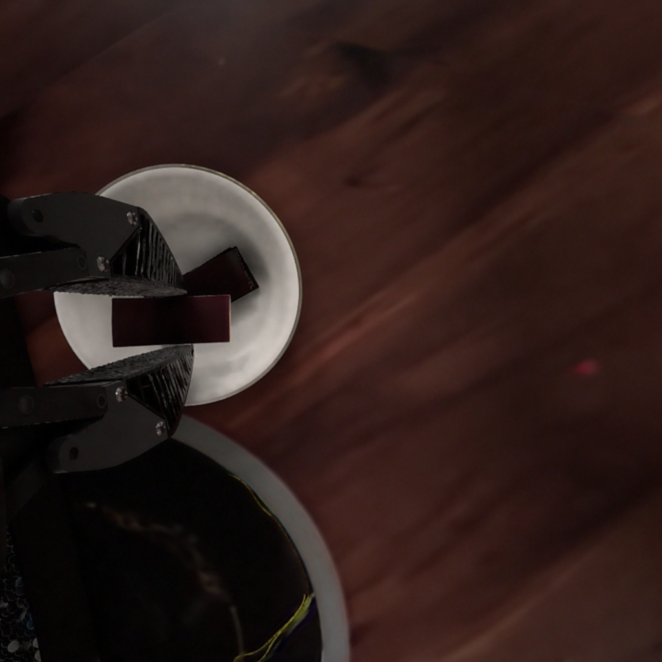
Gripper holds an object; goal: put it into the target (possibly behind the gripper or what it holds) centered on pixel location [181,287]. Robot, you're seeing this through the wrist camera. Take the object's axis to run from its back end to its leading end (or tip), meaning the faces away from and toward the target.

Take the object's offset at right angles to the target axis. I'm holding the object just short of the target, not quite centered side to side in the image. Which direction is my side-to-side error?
Leftward.
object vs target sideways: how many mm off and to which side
3.5 mm, left
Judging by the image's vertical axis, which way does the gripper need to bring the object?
Up
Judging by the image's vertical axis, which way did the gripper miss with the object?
Down
